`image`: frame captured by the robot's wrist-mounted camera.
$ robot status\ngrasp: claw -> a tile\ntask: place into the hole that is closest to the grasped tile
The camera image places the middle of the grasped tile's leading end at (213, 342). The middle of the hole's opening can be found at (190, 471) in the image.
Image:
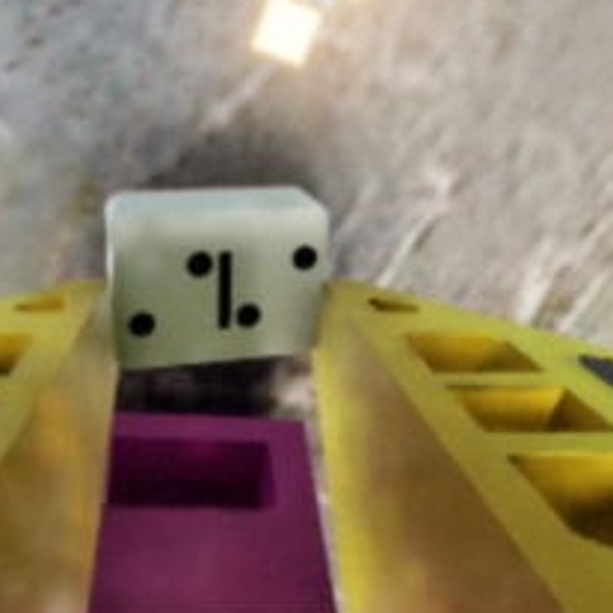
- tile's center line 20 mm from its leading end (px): (215, 210)
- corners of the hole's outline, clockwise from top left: (110, 436), (268, 441), (276, 509), (101, 505)
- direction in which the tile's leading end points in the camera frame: [-0.03, 0.95, 0.32]
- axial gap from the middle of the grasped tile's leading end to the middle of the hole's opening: 34.1 mm
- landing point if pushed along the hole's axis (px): (191, 480)
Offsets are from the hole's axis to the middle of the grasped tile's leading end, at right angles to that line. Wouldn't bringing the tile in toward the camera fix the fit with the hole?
No
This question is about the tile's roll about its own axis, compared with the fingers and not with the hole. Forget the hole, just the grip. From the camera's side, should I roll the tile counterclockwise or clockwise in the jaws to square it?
clockwise
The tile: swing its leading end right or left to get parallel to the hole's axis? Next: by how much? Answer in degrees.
left, 8°
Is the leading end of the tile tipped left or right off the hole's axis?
right
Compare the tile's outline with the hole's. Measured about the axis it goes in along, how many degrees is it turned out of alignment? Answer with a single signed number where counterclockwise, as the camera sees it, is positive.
+8 degrees
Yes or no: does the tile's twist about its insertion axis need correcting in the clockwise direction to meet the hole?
Yes
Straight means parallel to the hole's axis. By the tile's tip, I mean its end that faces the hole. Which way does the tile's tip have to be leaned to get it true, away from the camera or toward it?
Away
